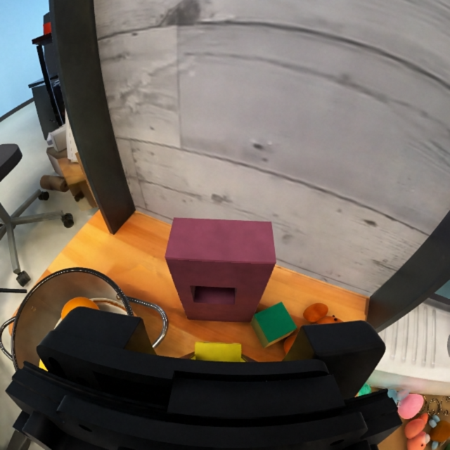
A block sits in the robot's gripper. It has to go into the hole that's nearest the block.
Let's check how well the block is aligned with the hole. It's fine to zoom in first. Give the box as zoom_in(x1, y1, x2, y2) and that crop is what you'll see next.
zoom_in(140, 260, 280, 400)
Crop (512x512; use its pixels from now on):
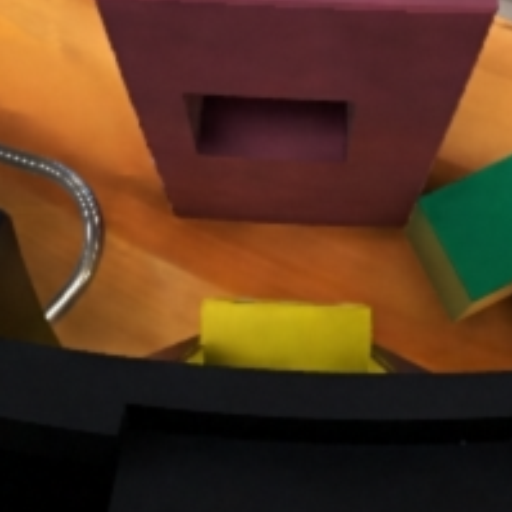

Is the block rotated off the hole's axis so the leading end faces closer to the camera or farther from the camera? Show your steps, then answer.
If it were straight, the block would be seen about 79° from end-on
It's seen about 92° from end-on
Its tail end leans 92 - 79 = 13° farther from the camera, so its leading end points closer to the camera
Answer: closer

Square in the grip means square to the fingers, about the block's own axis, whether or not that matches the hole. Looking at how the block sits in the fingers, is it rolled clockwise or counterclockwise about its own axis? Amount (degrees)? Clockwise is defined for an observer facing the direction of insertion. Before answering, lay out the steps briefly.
Across its leading end, its midline runs from (211, 297) to (368, 304)
Square in the fingers, that would run from (211, 297) to (367, 304)
So it's rolled about 2° counterclockwise
Answer: counterclockwise, 2°
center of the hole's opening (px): (270, 131)
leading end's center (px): (289, 302)
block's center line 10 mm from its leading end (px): (287, 353)
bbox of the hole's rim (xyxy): [182, 92, 356, 162]
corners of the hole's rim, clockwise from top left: (182, 92), (356, 101), (345, 162), (197, 155)
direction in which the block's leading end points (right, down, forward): [0.04, -0.88, 0.46]
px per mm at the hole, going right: 5.0
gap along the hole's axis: 34.7 mm
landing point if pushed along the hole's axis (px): (297, 137)
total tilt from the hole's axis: 13°
